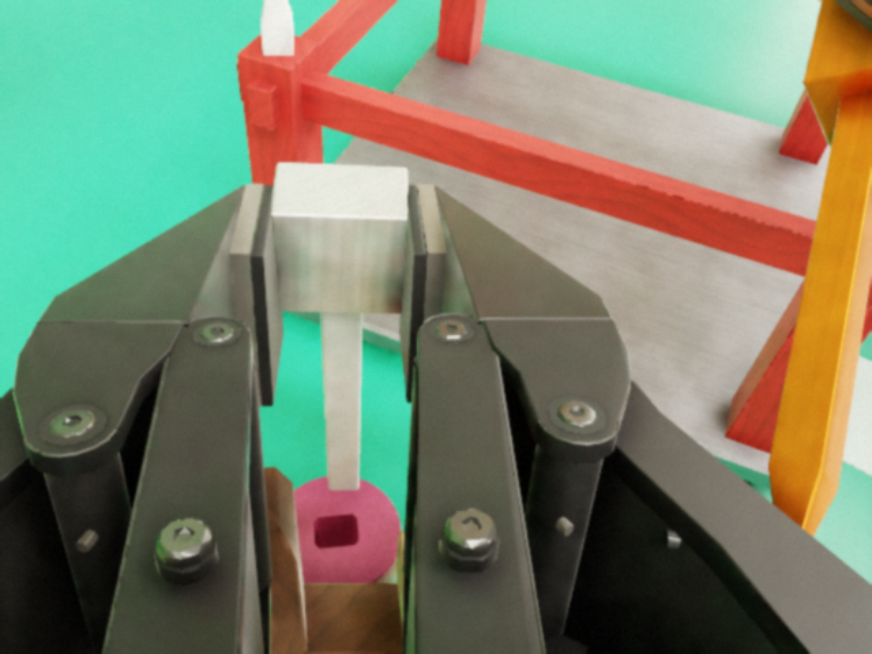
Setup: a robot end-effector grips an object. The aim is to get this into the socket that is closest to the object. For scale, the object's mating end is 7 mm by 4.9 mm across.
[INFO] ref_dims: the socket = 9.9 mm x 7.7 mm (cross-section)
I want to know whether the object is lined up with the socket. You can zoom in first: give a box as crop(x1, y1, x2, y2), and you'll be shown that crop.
crop(270, 420, 450, 600)
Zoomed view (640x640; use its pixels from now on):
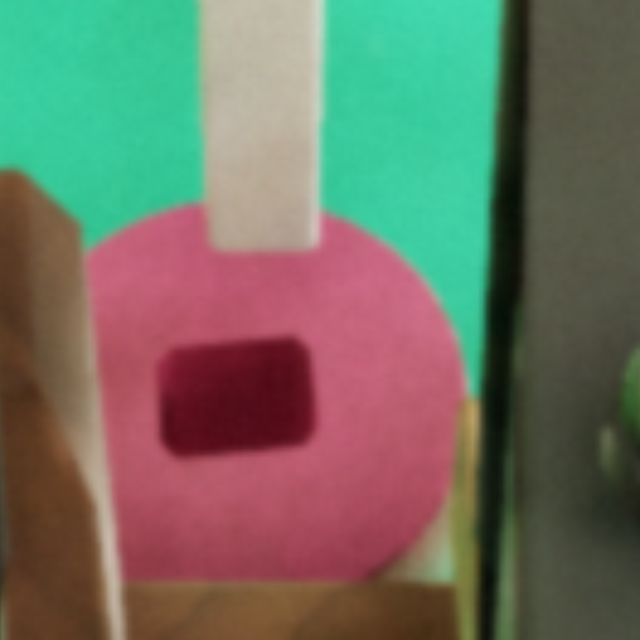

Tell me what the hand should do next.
Twist the object 6° counterclockwise, as seen from its tail end. Shift the object 2 mm left and 8 mm towards the camera. Then slide it straight in.
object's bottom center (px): [263, 235]
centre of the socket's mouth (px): [236, 396]
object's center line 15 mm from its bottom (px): [262, 107]
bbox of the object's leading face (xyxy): [207, 213, 318, 257]
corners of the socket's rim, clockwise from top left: [155, 349], [308, 334], [319, 444], [161, 460]
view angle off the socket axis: 27°
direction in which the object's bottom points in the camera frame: [-0.08, 0.66, 0.75]
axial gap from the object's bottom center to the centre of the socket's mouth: 6 mm
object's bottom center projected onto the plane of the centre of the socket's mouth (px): [263, 279]
